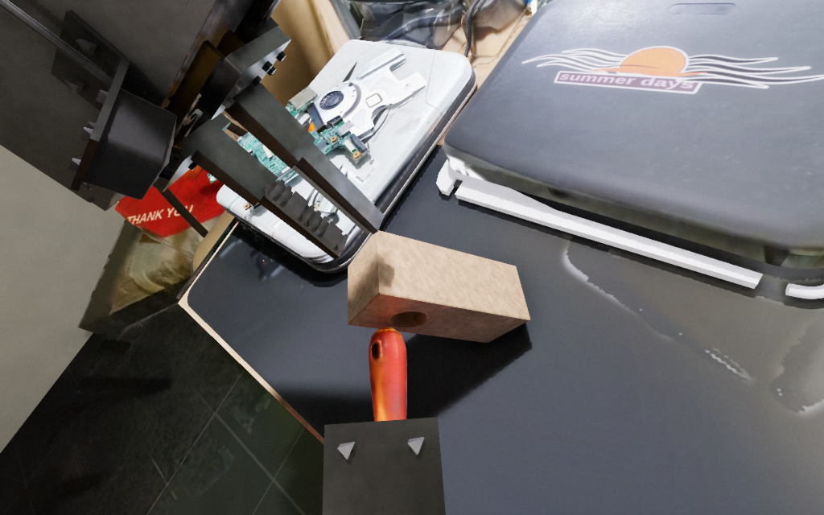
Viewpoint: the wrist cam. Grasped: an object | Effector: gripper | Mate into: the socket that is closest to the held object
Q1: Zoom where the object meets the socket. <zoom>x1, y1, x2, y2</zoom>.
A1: <zoom>310, 290, 460, 440</zoom>
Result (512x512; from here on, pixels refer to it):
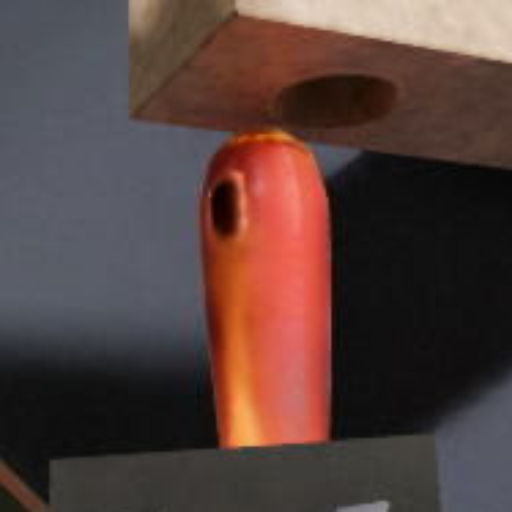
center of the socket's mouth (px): (336, 102)
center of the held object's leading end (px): (259, 132)
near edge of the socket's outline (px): (336, 74)
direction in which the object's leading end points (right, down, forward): [-0.08, -0.89, 0.44]
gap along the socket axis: 5.0 mm
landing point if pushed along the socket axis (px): (258, 104)

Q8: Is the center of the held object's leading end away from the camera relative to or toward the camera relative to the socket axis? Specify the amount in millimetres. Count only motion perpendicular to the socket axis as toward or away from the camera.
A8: toward, 2.0 mm

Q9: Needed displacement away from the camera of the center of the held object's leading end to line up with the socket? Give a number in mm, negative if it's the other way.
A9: 2.0

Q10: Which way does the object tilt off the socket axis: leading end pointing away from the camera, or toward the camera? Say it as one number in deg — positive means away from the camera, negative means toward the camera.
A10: -6

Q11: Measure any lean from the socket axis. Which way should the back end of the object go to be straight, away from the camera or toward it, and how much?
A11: Toward the camera, 6 degrees.
